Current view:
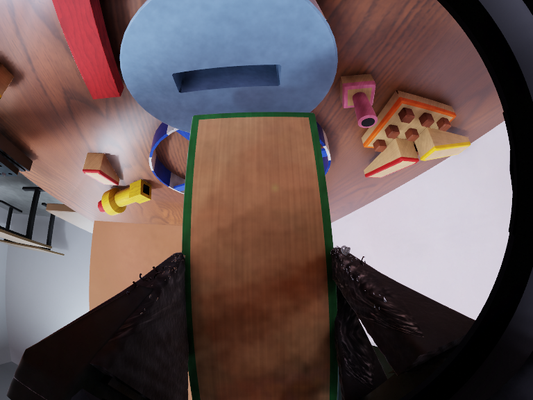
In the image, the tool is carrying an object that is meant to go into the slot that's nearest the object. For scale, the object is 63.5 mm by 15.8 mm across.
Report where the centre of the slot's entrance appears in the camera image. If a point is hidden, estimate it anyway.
(226, 77)
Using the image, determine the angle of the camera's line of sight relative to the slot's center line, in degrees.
41
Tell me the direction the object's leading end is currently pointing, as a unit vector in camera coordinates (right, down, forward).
[-0.04, -0.96, 0.29]
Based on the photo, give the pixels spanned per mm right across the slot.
1.7
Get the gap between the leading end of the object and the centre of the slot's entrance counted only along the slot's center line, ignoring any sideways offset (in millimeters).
31.8
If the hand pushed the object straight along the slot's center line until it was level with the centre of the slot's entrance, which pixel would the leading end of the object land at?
(253, 81)
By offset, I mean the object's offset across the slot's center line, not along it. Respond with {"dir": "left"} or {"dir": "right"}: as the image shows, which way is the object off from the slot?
{"dir": "right"}
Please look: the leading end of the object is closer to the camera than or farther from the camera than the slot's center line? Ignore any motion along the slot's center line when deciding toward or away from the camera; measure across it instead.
farther
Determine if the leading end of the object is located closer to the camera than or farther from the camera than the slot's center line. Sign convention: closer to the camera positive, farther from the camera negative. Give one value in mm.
-2.3
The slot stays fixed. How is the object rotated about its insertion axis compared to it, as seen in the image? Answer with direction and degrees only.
clockwise 2 degrees
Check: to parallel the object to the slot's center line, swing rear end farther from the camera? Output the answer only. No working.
no
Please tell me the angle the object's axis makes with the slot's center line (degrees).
2
